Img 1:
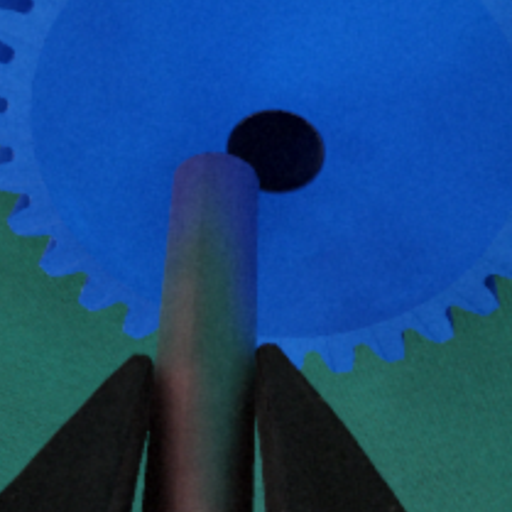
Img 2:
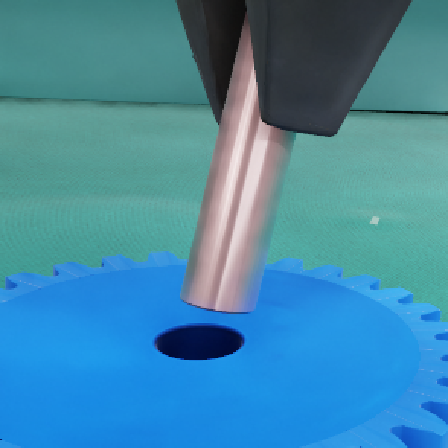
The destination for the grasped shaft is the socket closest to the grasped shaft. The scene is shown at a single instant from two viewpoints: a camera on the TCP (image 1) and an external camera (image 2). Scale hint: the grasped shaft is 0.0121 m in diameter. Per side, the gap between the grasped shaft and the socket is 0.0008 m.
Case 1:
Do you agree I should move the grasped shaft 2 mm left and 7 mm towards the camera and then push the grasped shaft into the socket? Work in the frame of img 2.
Not yet. That move goes the wrong way. Tilt the grasped shaft's tail end 10 degrees left and 10 degrees towards the camera, pivoting on its leading end. Move the grasped shaft 2 mm left and 7 mm away from the camera. Then guide it straight in.

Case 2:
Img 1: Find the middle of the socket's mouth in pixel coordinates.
(275, 153)

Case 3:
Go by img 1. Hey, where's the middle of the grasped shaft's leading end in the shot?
(216, 180)

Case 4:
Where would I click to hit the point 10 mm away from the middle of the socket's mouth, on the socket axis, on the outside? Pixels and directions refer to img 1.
(270, 190)

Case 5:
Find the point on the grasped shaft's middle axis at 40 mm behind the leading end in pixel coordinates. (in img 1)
(201, 438)

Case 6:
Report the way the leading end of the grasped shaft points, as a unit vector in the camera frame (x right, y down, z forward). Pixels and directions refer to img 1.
[0.03, -0.70, 0.72]

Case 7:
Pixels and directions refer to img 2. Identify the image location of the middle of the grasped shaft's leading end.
(217, 304)

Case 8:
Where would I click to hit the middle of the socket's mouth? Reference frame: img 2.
(200, 340)

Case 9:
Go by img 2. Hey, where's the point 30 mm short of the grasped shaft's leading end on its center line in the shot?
(259, 126)

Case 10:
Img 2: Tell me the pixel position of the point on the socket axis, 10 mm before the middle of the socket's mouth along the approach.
(202, 286)

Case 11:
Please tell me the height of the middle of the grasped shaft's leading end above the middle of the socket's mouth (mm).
10 mm

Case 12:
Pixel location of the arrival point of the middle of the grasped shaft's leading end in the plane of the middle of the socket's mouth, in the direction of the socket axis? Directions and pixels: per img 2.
(214, 359)

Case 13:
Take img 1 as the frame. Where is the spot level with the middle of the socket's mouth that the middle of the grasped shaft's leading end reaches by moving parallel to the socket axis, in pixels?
(224, 144)

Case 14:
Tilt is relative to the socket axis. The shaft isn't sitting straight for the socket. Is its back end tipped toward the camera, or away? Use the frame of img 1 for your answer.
Away

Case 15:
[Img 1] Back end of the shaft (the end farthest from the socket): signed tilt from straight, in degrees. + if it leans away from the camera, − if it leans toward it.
13°

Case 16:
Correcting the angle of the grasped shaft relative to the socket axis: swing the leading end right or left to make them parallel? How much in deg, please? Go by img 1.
right, 7 degrees

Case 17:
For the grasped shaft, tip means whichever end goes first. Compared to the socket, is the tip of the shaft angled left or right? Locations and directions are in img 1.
Left.

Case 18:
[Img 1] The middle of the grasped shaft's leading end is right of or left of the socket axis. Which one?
left

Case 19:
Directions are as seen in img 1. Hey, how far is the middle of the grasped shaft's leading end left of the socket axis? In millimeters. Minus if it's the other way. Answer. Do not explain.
8
